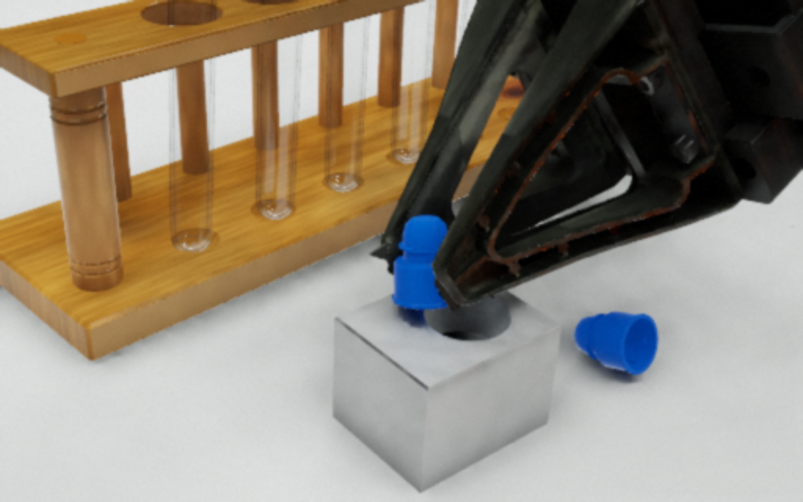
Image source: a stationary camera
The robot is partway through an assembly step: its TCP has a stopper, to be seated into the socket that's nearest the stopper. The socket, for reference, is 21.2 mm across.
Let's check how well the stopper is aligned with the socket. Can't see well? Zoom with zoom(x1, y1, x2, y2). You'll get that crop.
zoom(280, 120, 580, 420)
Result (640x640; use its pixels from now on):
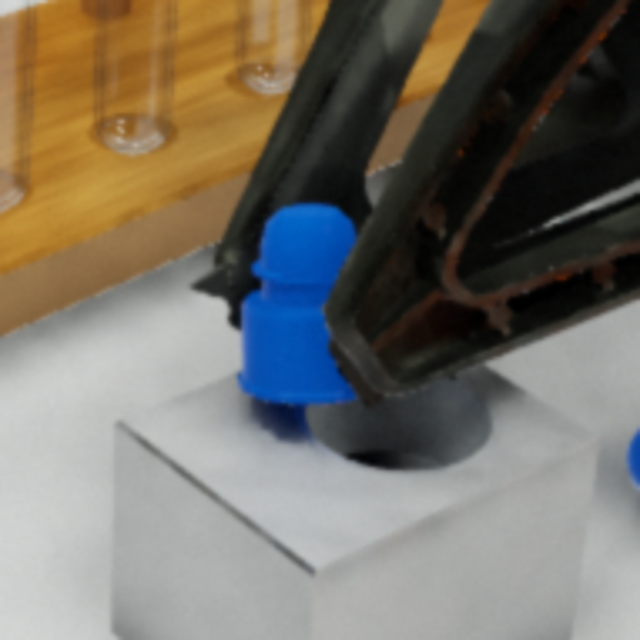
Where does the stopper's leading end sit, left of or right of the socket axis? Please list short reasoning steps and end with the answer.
Lower end at (311, 383), socket at (398, 417)
Gap along the axis ≈ 4.0 mm
Pushed straight in, it lands at (309, 412)
Its miss has a component of 89.8 px left
Scale that way ≈ 8.82 px/mm
Offset = 89.8 / 8.82 = 10.2 mm
Final answer: left
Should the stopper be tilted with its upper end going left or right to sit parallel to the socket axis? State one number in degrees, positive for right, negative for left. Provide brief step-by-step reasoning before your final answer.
Lower end at (311, 383)
20 mm back along its center line: (309, 210)
If it were straight, that would be at (321, 229)
The difference has a component of 14.7 px left
At about 9.14 px/mm, that's 14.7 / 9.14 = 1.6 mm
Its upper end leans asin(1.6 / 20) = 5° that way, so its lower end points right
Final answer: 5
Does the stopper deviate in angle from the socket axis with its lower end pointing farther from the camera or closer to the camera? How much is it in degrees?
closer, 16 degrees
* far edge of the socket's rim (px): (401, 367)
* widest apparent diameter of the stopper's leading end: 145 px
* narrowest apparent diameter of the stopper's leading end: 42 px
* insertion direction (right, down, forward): [-0.04, 0.86, 0.51]
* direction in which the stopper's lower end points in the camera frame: [0.02, 0.97, 0.24]
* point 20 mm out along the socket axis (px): (412, 266)
